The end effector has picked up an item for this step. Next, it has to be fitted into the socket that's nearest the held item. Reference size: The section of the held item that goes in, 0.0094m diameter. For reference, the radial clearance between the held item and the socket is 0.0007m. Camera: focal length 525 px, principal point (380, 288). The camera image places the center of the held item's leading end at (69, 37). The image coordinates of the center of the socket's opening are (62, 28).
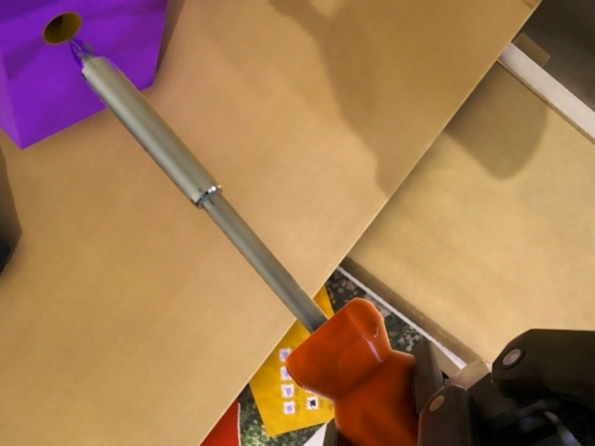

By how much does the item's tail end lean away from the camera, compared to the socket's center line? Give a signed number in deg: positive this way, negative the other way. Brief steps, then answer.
If it were straight, the item would be seen about 61° from end-on
It's seen about 53° from end-on
Its tail end leans 61 - 53 = 8° toward the camera, so its leading end points away from the camera
Answer: -8
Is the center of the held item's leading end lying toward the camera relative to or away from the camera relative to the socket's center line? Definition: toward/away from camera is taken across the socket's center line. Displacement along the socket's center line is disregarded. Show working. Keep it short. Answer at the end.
Leading end at (69, 37), socket at (62, 28)
Gap along the axis ≈ 4.6 mm
Pushed straight in, it lands at (56, 23)
Its miss has a component of 7.2 px toward the camera
Scale that way ≈ 2.32 px/mm
Offset = 7.2 / 2.32 = 3.1 mm
Answer: toward
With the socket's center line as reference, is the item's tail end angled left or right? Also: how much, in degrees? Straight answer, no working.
left, 1°
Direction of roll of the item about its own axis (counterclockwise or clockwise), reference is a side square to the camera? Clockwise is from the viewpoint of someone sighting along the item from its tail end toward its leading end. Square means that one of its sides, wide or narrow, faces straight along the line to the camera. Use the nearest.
clockwise
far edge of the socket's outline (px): (70, 37)
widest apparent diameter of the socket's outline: 40 px
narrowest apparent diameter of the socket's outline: 24 px
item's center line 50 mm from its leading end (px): (190, 177)
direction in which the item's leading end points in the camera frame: [-0.66, -0.75, 0.00]
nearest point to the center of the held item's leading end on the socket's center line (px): (74, 42)
